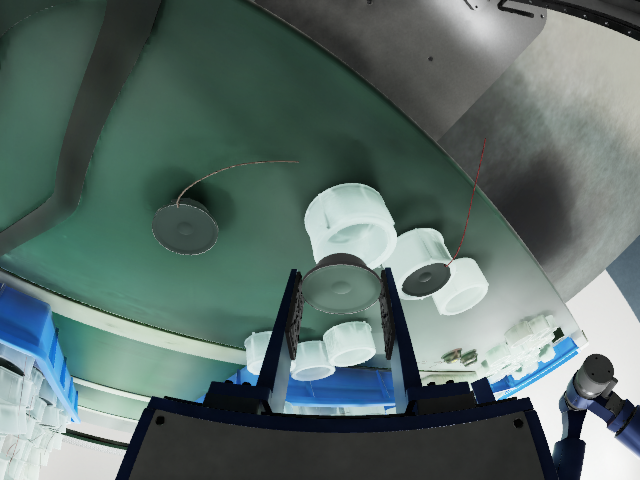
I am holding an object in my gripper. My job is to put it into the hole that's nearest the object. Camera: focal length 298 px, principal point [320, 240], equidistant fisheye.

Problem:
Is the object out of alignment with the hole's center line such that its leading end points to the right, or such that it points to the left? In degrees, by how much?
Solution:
right, 10.8 degrees
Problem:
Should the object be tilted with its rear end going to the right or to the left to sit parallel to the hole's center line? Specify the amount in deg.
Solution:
right, 10.8 degrees
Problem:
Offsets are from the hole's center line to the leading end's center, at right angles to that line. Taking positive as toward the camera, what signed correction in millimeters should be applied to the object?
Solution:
-7 mm
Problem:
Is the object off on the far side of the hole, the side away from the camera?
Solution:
No
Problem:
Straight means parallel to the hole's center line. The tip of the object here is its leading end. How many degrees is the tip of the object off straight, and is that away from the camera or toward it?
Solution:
5.7°, away from the camera
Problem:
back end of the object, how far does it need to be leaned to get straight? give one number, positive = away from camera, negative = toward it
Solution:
+5.7°
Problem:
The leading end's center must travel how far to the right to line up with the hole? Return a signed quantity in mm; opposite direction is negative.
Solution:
14
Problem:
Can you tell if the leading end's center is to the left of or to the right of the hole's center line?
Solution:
left
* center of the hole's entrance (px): [356, 249]
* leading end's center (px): [341, 268]
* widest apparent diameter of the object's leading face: 49 px
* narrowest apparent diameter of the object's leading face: 33 px
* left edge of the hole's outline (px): [323, 259]
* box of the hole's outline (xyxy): [323, 224, 389, 271]
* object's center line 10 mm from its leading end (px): [341, 280]
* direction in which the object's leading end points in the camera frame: [0.05, -0.68, 0.74]
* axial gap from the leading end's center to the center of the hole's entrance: 18 mm
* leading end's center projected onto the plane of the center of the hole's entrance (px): [336, 249]
